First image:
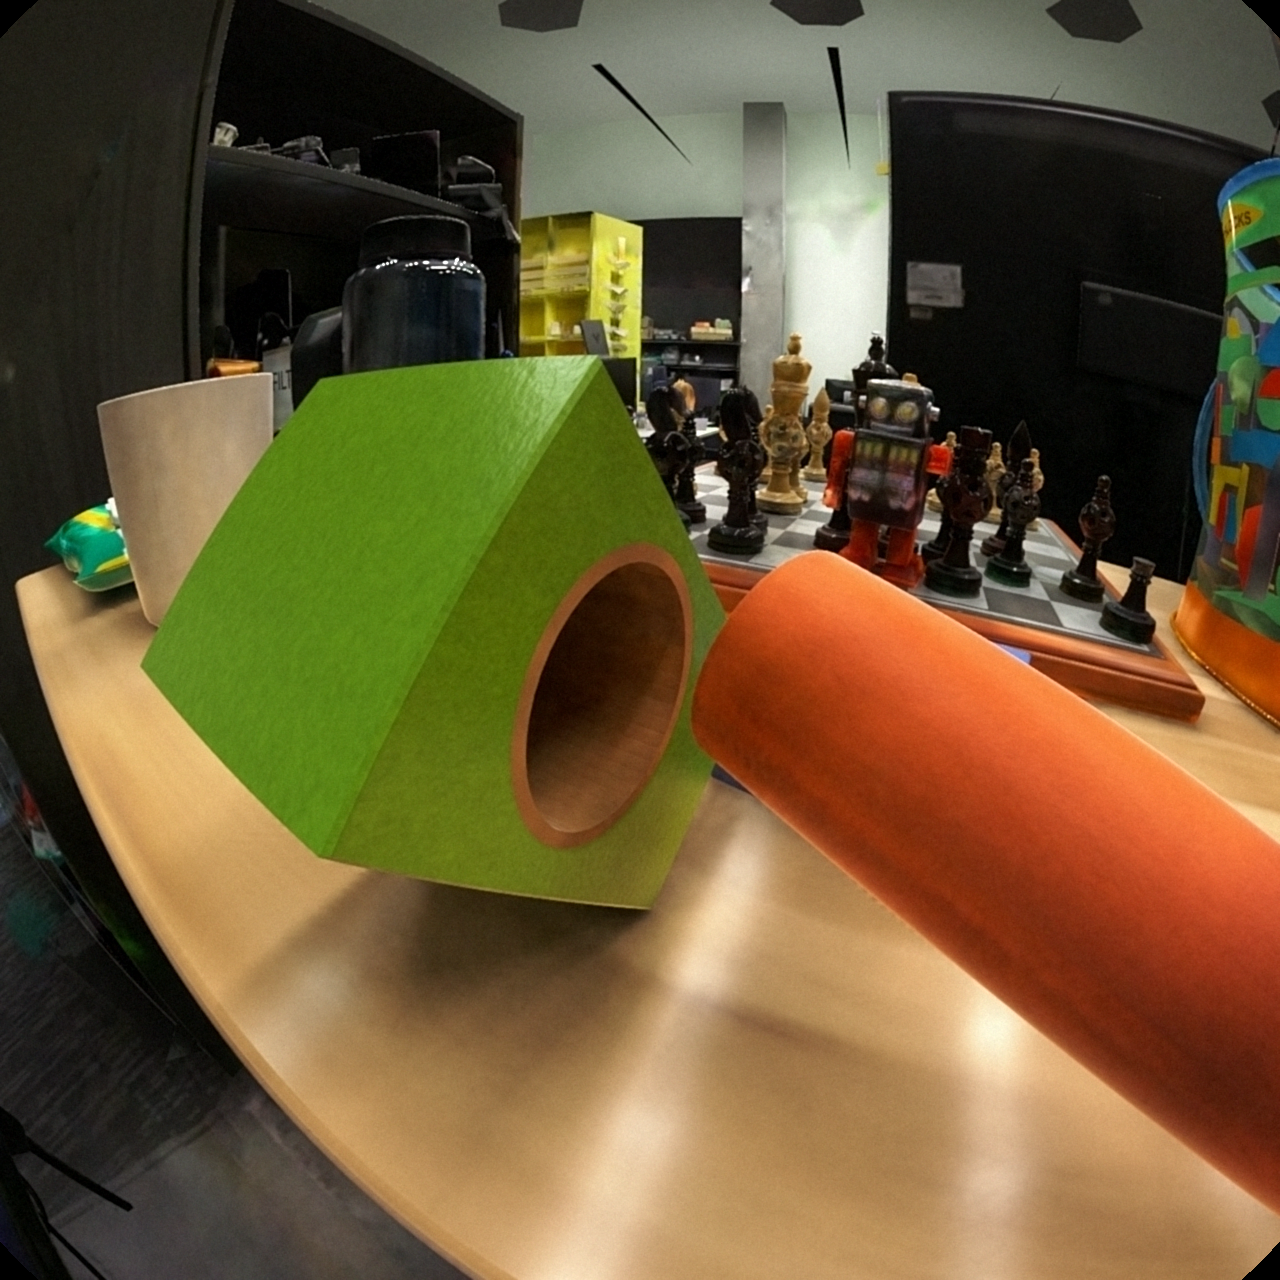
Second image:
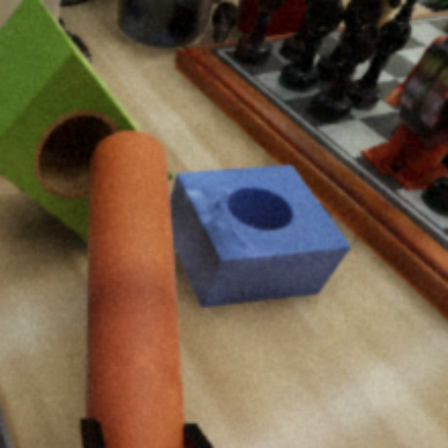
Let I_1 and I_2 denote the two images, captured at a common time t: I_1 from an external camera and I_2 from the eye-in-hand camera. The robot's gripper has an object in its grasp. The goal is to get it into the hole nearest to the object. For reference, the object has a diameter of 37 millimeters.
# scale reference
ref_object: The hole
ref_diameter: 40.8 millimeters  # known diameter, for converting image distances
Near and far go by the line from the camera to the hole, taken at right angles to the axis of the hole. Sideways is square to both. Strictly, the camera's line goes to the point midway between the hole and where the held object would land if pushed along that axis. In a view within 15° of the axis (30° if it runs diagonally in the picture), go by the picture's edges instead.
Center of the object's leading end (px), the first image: (776, 657)
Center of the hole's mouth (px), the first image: (619, 701)
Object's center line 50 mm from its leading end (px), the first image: (1048, 852)
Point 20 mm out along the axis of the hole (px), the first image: (747, 745)
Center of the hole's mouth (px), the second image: (78, 157)
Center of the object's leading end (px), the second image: (128, 164)
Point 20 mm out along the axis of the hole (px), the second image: (92, 181)
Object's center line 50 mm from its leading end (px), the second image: (130, 248)
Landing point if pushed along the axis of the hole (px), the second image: (115, 144)
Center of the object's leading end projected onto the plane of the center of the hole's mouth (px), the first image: (683, 632)
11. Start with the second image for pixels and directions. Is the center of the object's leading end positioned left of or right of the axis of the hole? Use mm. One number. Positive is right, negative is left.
18.2
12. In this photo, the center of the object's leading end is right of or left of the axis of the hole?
Right
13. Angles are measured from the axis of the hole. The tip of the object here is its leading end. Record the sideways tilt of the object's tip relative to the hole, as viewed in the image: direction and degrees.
Right, 21°
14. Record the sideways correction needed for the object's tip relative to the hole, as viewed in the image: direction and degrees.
Left, 21°
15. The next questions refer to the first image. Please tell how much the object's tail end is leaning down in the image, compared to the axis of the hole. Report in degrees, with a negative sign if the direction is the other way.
18
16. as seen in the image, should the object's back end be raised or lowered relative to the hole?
it should be raised.
